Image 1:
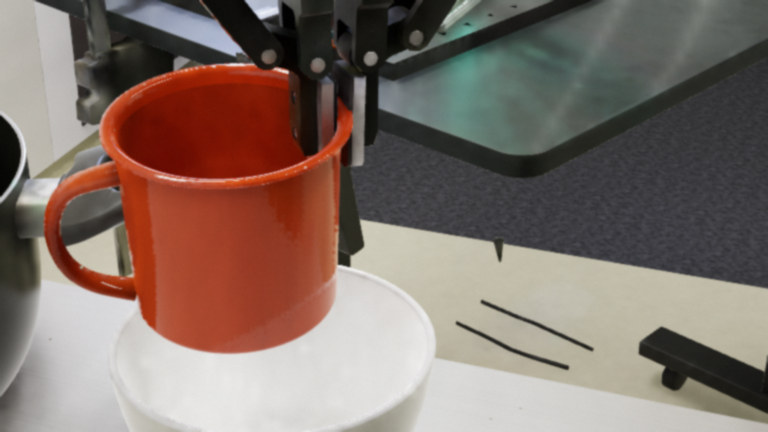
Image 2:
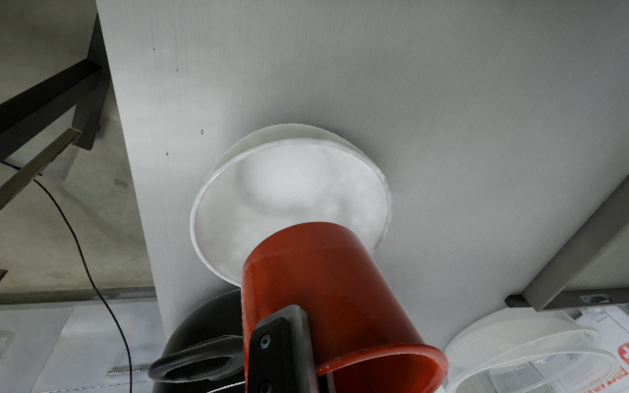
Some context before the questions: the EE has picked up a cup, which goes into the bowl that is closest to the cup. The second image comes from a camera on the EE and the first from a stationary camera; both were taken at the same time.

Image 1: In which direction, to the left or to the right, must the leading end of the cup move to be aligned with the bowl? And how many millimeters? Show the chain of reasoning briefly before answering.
Leading end at (237, 295), bowl at (273, 338)
Gap along the axis ≈ 19.7 mm
Pushed straight in, it lands at (240, 337)
Its miss has a component of 32.9 px to the left
Scale that way ≈ 2.5 px/mm
Offset = 32.9 / 2.5 = 13.2 mm
Answer: 13.2 mm right
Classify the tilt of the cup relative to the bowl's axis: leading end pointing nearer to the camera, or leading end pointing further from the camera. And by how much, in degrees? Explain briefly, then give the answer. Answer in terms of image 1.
Leading end at (237, 295)
50 mm back along its center line: (231, 188)
If it were straight, that would be at (230, 182)
The difference has a component of 5.2 px nearer to the camera
At about 1.18 px/mm, that's 5.2 / 1.18 = 4.4 mm
Its back end leans asin(4.4 / 50) = 5° that way, so its leading end points further from the camera
Answer: 5° further
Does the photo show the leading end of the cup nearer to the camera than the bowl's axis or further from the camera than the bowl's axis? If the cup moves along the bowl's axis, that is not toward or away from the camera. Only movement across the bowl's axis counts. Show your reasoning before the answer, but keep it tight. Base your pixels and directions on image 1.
Image 1: leading end at (237, 295), bowl at (273, 338)
Image 2: leading end at (304, 268), bowl at (297, 231)
Let g be the gap along the axis, d the offset away from image 1's camera, and s the offset to the right in image 1
s ≈ -13.2 mm
In image 1 it looks 17.8 mm out along the axis: 0.84 g + 0.54 d + 0.01 s = 17.8
In image 2 it looks -0.2 mm across the axis (right is positive): -0.99 d - 0.17 s = -0.2
Solving: g = 19.8 mm, d = 2.5 mm
Answer: further
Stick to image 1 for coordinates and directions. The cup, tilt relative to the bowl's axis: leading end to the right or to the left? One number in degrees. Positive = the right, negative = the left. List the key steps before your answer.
Leading end at (237, 295)
50 mm back along its center line: (231, 188)
If it were straight, that would be at (230, 182)
The difference has a component of 0.7 px to the right
At about 2.67 px/mm, that's 0.7 / 2.67 = 0.3 mm
Its back end leans asin(0.3 / 50) = 0° that way
Answer: 0
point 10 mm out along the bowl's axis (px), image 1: (272, 317)
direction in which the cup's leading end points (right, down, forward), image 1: [-0.01, 0.84, 0.54]
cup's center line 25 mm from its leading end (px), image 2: (315, 301)
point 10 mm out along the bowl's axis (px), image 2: (299, 242)
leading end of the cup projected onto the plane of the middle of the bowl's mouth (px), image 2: (299, 245)
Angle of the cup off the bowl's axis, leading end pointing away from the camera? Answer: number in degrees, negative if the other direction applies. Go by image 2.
1
